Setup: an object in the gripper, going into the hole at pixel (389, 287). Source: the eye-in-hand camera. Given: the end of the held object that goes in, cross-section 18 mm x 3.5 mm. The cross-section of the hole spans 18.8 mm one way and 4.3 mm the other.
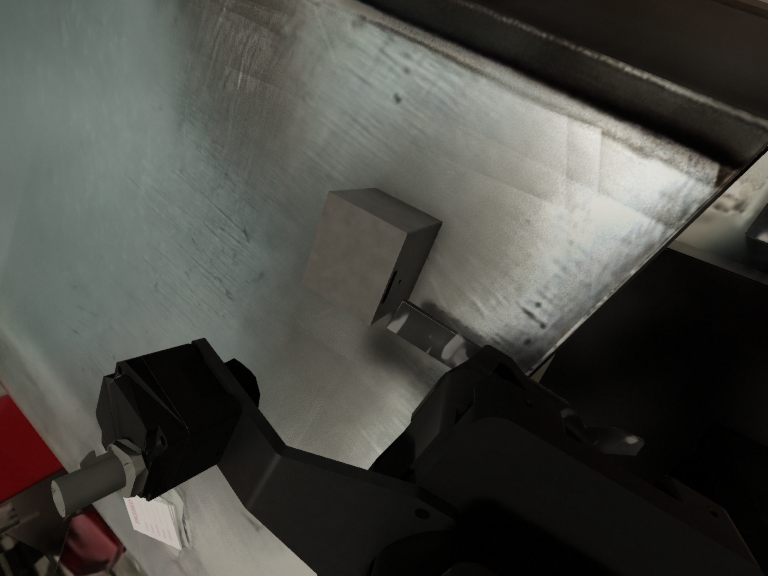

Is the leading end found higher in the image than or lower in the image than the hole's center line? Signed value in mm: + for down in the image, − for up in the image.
8.9
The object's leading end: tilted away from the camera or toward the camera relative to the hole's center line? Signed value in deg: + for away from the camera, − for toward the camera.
-15
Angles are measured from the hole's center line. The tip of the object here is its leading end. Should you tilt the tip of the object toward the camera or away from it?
away
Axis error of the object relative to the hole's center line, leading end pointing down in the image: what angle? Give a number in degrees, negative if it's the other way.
-1
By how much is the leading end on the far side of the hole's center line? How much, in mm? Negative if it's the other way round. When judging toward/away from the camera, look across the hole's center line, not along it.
4.1
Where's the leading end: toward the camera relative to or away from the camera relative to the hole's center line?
Away
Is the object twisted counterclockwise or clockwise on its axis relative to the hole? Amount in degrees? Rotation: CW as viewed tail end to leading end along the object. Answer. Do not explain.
0 degrees
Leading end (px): (394, 312)
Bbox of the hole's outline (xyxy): [380, 269, 398, 305]
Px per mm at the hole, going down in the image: 2.1
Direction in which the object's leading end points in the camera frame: [-0.85, -0.53, 0.05]
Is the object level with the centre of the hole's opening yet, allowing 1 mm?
No
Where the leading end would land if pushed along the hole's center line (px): (381, 304)
